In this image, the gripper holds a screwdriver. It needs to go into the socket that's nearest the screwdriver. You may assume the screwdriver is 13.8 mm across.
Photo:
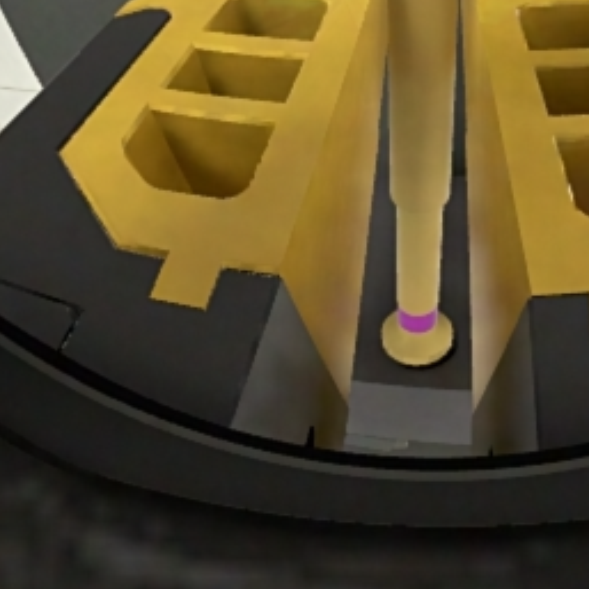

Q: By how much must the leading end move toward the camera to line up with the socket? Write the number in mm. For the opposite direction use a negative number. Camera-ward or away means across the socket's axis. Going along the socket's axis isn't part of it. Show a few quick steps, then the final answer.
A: Leading end at [416, 340], socket at [422, 341]
Gap along the axis ≈ 7.4 mm
Pushed straight in, it lands at [422, 356]
Its miss has a component of 13.5 px toward the camera
Scale that way ≈ 3.63 px/mm
Offset = 13.5 / 3.63 = 3.7 mm
=> -3.7
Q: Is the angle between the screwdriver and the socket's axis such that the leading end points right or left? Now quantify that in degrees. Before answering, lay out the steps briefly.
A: Leading end at [416, 340]
50 mm back along its center line: [420, 189]
If it were straight, that would be at [370, 194]
The difference has a component of 49.0 px right
At about 6.18 px/mm, that's 49.0 / 6.18 = 7.9 mm
Its tail end leans asin(7.9 / 50) = 9° that way, so its leading end points left
=> left, 9 deg
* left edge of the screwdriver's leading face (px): [382, 346]
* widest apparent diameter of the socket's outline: 72 px
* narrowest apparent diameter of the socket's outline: 54 px
